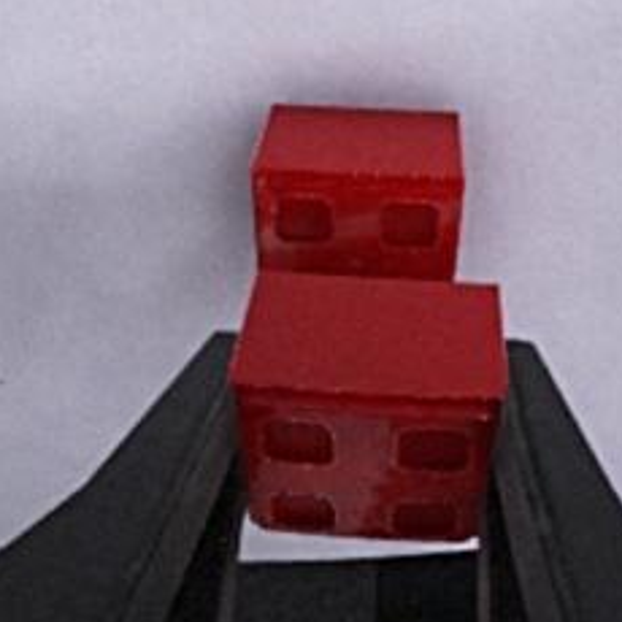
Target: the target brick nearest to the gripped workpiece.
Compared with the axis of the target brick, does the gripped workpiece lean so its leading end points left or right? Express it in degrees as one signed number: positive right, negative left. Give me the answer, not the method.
1
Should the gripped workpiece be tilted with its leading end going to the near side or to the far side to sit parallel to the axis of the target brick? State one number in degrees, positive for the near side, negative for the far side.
-1
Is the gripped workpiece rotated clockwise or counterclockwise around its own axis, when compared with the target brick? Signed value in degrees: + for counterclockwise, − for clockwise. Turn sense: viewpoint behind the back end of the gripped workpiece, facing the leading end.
0
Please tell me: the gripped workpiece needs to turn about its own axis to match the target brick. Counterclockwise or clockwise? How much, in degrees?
0 deg
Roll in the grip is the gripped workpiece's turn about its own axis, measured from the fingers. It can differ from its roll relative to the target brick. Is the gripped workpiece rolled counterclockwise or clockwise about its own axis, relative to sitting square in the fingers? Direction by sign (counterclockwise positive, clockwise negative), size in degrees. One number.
0
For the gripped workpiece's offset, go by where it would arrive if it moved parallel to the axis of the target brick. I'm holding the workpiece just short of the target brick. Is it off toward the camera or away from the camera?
It's off away from the camera.
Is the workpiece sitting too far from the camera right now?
Yes
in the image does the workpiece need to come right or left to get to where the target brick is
left
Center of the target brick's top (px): (355, 264)
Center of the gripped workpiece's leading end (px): (374, 359)
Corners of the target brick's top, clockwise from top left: (256, 181), (457, 191), (442, 334), (266, 324)
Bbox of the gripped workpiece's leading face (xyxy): [255, 268, 500, 431]
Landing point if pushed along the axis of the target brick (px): (379, 281)
